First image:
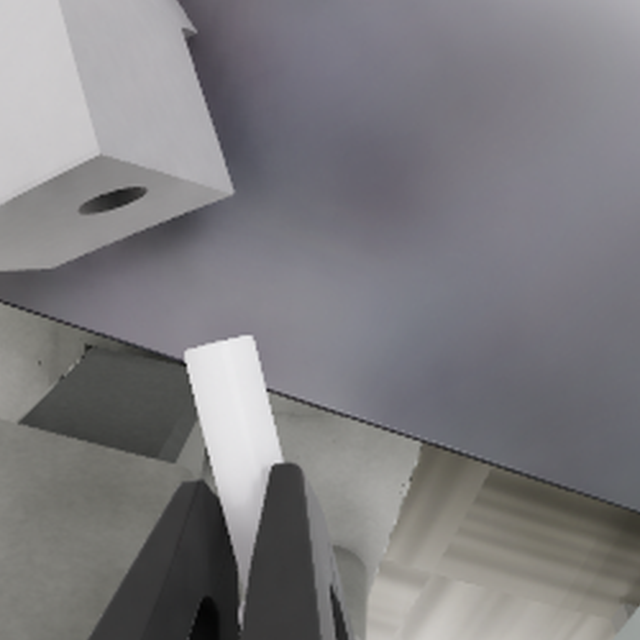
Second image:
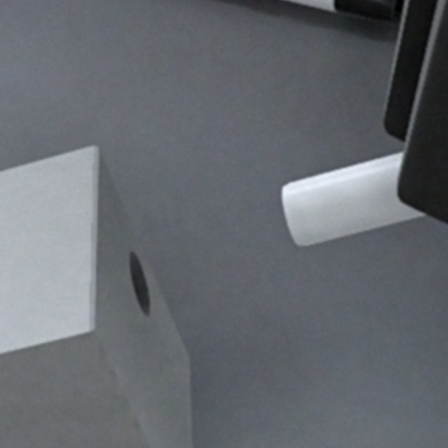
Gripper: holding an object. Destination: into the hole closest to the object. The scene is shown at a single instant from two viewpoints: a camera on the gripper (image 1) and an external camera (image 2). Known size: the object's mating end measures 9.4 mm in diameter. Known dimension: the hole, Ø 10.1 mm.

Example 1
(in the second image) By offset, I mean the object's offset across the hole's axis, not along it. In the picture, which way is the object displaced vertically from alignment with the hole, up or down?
Up

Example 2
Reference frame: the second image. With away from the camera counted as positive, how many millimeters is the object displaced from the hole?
7.1 mm

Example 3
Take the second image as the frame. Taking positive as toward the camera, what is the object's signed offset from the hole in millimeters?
-7.1 mm

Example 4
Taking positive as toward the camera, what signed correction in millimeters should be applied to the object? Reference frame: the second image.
+7.1 mm

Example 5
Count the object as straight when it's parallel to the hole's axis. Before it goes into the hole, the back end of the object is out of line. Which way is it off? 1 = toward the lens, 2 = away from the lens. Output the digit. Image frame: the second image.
1
